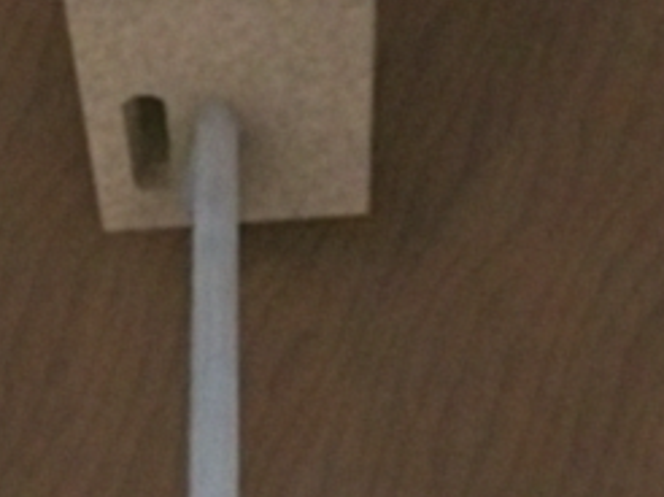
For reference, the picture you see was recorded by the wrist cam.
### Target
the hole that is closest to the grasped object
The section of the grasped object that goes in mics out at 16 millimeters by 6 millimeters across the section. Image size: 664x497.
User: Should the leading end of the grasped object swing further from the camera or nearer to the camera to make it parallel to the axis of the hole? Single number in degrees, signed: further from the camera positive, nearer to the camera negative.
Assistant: -6
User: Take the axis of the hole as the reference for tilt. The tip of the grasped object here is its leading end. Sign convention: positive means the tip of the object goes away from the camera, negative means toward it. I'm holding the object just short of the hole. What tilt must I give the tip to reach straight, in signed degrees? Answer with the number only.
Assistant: -6
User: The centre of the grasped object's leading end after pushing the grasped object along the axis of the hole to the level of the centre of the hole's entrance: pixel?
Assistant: [209, 139]
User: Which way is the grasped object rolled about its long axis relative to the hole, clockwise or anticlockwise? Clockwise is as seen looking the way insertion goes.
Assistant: Clockwise
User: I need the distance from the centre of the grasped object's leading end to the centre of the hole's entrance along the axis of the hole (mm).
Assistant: 3 mm
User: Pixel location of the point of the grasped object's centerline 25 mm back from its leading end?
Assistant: [208, 262]
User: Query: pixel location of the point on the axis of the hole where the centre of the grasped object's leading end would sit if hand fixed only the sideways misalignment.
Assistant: [148, 157]
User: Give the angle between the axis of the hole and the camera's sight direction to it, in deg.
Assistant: 40°
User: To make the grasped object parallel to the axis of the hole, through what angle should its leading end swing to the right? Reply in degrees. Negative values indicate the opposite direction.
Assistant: -1
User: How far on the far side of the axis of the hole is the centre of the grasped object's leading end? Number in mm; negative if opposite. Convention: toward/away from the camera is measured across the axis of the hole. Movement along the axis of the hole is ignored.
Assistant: -1
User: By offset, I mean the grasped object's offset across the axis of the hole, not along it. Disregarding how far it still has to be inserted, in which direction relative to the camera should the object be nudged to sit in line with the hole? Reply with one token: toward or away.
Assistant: away
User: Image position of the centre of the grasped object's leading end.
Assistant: [209, 153]
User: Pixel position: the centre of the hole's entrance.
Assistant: [148, 144]
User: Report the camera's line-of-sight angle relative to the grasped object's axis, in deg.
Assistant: 35°
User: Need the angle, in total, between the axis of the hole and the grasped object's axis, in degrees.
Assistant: 6°
